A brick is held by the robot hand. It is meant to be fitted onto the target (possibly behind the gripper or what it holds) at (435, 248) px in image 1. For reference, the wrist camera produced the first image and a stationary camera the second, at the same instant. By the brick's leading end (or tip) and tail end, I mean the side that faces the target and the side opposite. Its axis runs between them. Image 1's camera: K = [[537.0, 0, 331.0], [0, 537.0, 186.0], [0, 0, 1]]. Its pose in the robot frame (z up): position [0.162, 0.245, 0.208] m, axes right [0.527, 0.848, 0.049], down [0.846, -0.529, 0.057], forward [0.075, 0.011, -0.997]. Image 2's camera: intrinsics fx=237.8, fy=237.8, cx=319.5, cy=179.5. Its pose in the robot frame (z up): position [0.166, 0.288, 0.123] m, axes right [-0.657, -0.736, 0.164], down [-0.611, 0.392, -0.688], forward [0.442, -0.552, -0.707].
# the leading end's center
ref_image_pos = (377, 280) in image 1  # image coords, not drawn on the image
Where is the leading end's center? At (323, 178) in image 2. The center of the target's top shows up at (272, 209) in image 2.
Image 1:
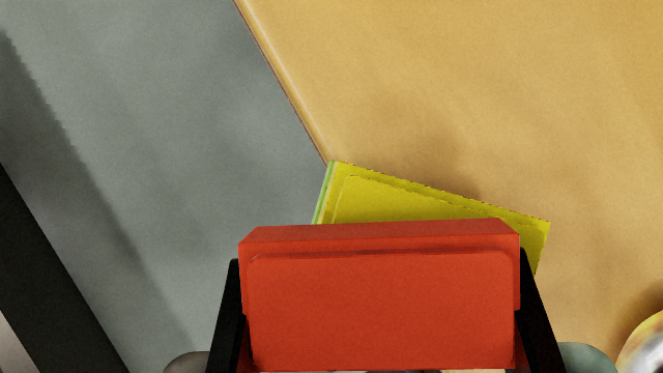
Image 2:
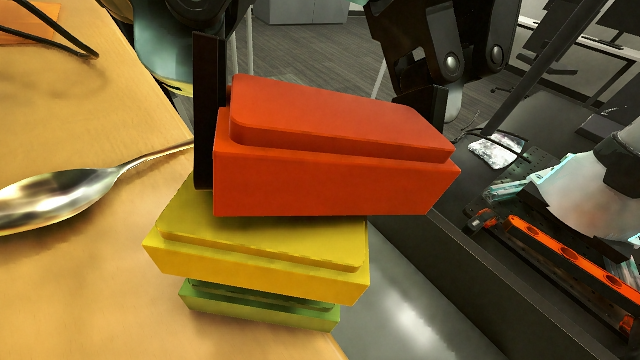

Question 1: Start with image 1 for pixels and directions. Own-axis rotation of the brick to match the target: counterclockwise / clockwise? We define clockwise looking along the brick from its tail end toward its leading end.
Clockwise
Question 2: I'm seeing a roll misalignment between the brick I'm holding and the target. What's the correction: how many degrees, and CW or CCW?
19.2° CW
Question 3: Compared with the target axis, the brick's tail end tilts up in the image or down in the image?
Down
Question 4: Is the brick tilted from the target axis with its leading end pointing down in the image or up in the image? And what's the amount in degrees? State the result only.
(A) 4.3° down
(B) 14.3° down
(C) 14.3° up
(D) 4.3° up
D
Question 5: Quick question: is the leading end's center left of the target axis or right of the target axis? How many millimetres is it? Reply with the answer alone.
Left, 16.6 mm
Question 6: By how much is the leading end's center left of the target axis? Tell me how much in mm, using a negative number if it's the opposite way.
16.6
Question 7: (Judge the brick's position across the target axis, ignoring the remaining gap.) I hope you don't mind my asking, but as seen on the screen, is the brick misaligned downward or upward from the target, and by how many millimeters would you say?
Downward, 7.5 mm
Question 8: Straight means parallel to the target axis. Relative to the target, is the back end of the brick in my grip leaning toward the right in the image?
No
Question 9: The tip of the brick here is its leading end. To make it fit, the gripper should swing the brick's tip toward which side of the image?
Left
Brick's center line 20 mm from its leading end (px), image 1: (378, 307)
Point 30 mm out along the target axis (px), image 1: (468, 271)
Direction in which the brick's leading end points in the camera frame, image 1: [0.08, -0.13, 0.99]
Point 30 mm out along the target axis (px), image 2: (275, 126)
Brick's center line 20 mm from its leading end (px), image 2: (344, 124)
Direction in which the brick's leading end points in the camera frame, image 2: [-0.27, 0.74, 0.62]
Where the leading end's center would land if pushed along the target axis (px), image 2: (320, 189)
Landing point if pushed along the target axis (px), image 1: (374, 275)
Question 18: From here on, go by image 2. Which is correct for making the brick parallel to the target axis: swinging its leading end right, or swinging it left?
Right
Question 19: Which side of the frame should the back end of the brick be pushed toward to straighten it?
Left
